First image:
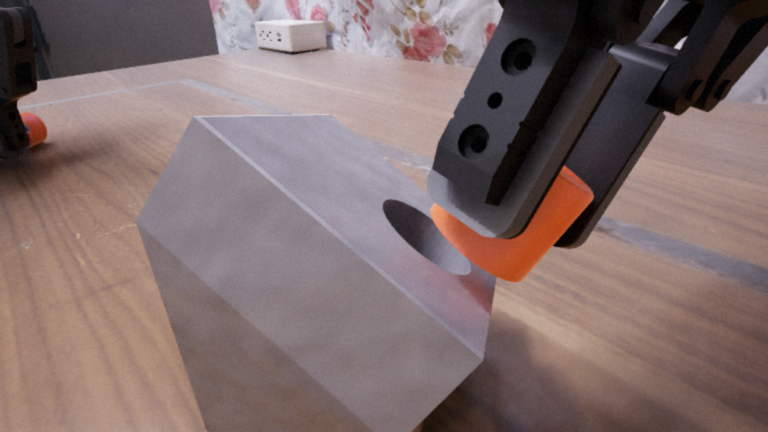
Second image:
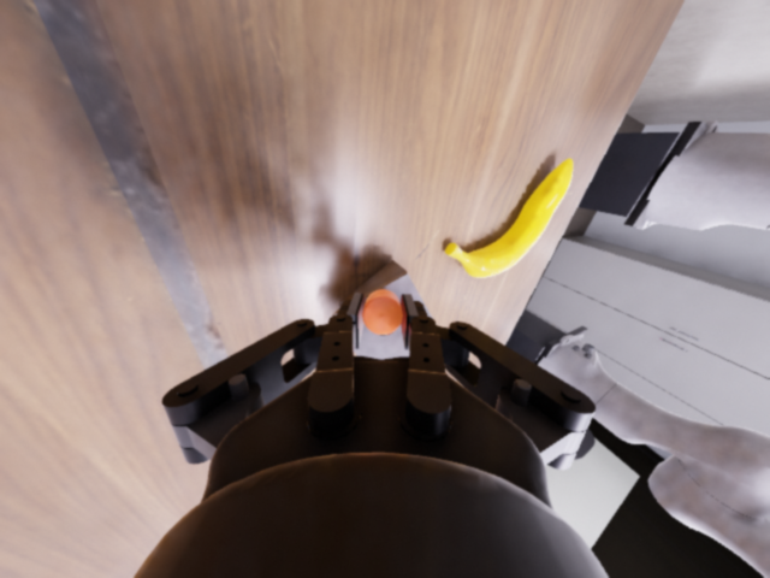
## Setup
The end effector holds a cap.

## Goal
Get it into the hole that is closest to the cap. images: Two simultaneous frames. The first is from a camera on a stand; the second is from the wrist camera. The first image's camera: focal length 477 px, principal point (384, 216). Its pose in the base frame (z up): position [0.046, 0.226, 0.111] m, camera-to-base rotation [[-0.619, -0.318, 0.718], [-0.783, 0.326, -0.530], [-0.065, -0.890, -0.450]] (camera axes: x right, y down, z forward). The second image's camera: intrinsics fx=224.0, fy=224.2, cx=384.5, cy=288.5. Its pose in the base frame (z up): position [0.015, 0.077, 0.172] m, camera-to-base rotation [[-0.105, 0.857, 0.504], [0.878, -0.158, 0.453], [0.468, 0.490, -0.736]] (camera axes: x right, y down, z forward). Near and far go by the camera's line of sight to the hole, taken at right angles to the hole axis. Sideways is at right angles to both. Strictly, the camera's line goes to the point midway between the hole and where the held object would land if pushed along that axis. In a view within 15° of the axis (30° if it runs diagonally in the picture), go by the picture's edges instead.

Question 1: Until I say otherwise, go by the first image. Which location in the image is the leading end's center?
(476, 241)
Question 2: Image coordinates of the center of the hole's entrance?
(427, 235)
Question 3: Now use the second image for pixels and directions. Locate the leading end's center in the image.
(382, 307)
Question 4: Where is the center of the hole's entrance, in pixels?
(382, 318)
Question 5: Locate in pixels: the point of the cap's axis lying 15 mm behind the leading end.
(382, 312)
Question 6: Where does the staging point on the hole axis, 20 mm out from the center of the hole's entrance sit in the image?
(380, 326)
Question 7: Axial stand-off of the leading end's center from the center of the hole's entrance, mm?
8.7 mm
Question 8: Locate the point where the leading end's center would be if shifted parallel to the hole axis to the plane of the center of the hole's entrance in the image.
(383, 304)
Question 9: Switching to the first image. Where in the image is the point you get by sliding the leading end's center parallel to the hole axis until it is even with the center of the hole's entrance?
(453, 267)
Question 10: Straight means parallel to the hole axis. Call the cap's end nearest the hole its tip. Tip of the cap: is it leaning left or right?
Right.
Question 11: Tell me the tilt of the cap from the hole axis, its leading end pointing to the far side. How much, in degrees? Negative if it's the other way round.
3
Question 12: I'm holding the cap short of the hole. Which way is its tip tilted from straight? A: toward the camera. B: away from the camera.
B
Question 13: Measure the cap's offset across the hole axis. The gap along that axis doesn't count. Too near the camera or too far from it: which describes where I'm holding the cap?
Too near the camera.
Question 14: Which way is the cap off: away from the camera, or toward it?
toward
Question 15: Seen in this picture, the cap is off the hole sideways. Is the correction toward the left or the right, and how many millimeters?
Toward the left, 10.2 mm
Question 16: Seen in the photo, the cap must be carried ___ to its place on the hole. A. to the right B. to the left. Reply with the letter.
B
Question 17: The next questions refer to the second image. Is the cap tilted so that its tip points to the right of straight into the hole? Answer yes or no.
no
